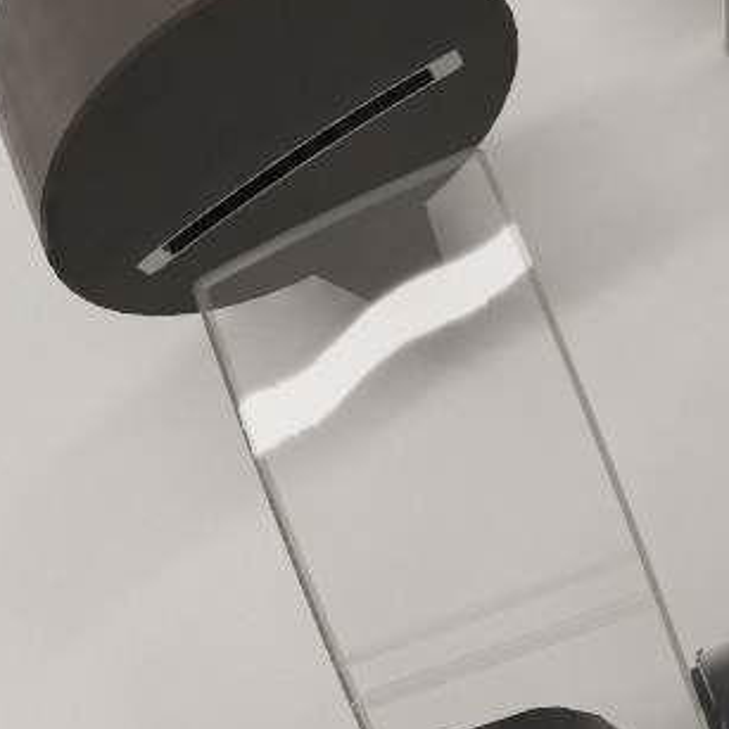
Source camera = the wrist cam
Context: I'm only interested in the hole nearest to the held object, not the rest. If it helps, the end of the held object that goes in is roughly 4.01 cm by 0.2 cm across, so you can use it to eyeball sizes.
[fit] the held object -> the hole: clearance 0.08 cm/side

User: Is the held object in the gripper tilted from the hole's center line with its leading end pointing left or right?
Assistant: right
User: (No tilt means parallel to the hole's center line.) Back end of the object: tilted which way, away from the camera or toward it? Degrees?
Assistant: Away from the camera, 6.7°
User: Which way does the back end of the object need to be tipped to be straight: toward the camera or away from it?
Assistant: The back end needs to be tipped toward the camera.
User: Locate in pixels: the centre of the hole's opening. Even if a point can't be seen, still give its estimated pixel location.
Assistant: (294, 159)
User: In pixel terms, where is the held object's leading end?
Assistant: (331, 212)
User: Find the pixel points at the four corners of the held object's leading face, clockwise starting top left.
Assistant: (192, 280), (477, 144), (480, 149), (200, 283)
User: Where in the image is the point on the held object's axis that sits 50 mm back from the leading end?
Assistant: (479, 594)
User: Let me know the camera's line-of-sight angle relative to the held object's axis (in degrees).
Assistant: 66.9 deg
